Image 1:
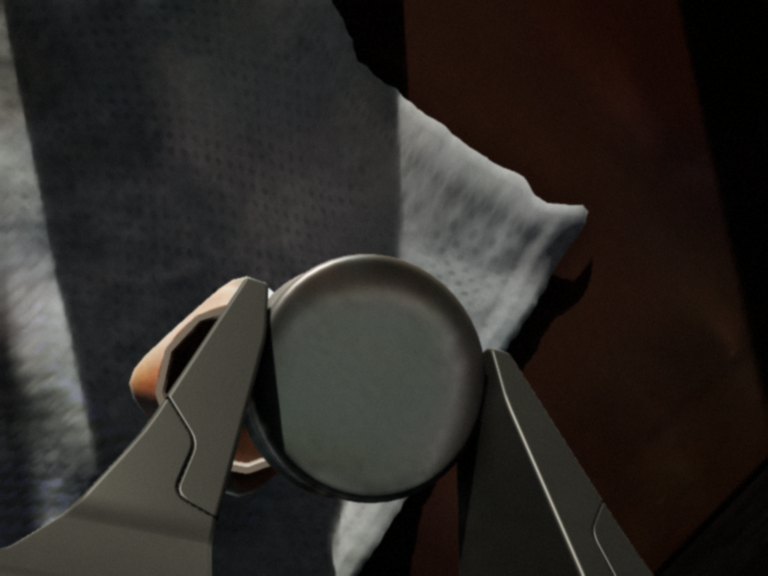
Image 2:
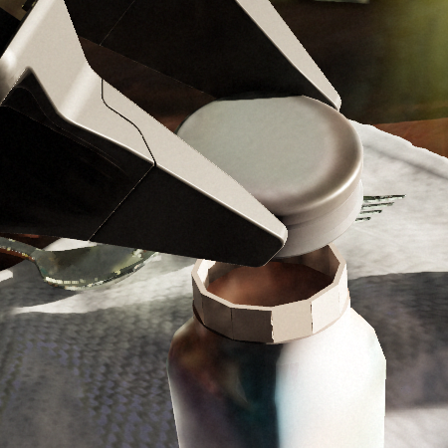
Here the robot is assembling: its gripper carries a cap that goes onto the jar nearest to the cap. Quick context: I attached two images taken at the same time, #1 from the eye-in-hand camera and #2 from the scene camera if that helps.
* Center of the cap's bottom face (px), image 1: [352, 379]

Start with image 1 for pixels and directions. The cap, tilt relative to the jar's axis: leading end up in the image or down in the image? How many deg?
3.4° down

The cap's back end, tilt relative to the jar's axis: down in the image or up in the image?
Up
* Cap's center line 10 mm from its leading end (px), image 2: [265, 158]
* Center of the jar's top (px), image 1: [243, 386]
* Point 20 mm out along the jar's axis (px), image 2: [263, 193]
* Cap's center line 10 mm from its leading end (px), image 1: [370, 376]
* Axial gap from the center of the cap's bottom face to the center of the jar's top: 31 mm
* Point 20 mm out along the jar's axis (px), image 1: [244, 388]
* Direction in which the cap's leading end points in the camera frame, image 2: [0.02, 0.77, 0.64]
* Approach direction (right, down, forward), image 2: [0.07, 0.87, 0.48]

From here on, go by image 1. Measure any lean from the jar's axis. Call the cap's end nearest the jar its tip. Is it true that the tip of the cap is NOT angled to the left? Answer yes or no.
no

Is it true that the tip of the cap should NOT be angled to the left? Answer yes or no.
yes

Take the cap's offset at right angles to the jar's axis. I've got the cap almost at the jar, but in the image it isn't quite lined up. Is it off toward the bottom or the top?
top

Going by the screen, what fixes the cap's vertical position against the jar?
Bring it lower
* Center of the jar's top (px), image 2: [268, 267]
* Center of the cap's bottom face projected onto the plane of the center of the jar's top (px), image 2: [273, 312]
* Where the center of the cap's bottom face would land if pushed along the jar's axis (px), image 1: [333, 378]

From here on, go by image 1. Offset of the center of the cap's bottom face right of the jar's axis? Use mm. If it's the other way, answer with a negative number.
19
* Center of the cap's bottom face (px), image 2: [265, 194]

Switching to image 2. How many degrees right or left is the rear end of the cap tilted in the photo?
2.6° right.

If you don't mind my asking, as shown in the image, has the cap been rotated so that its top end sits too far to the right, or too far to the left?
Its top end sits 2.6° too far to the right.
